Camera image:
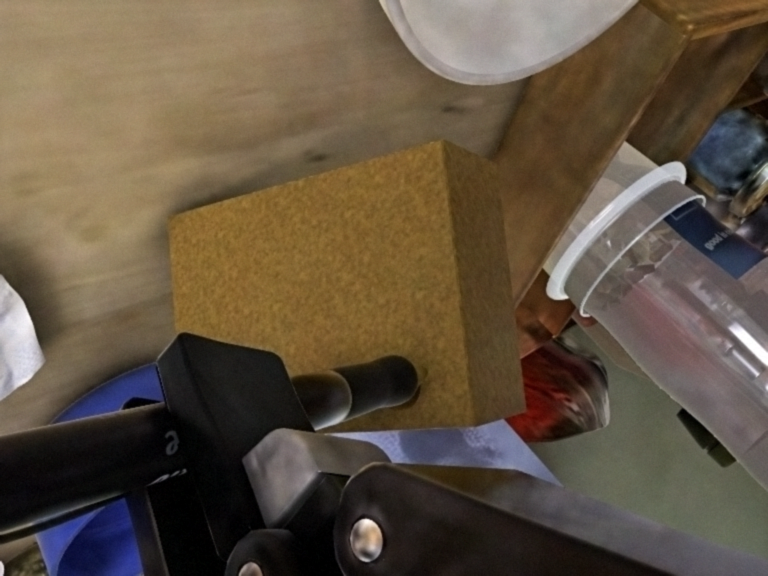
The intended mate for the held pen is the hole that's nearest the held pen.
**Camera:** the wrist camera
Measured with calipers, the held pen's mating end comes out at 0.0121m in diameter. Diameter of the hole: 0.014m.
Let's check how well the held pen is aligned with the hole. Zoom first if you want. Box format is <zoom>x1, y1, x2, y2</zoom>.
<zoom>290, 240, 550, 500</zoom>
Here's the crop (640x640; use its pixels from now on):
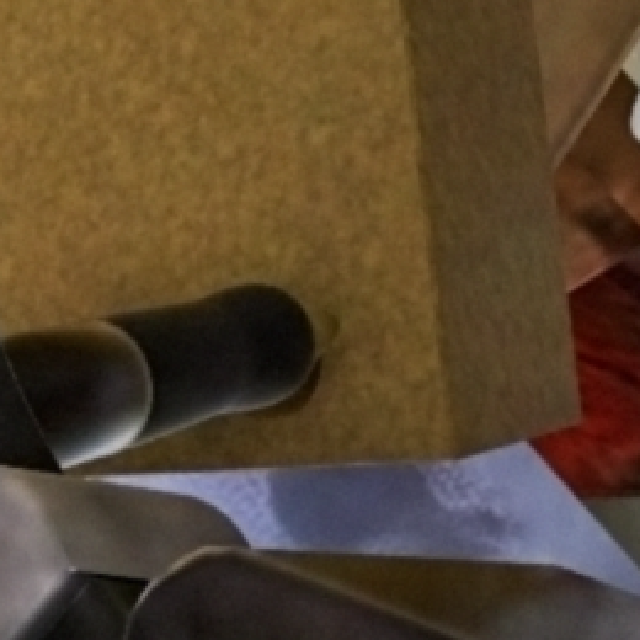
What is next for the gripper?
Swing the held pen's back end 3° toward the top of the picture and 3° away from the viewer, pivoting on its leading end. Shift the held pen 2 mm toward the bottom of the picture and 10 mm away from the viewer. Then slide it straight in.
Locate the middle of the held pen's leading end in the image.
(328, 325)
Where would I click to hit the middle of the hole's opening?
(265, 357)
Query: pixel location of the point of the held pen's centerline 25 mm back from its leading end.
(215, 354)
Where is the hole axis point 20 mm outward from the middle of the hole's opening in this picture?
(163, 372)
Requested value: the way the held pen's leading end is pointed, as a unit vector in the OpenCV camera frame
[0.47, -0.01, 0.88]
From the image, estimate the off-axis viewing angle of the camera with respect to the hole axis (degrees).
31
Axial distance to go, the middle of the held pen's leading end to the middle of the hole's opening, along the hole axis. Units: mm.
2 mm
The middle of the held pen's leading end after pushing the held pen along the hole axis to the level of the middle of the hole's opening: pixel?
(337, 324)
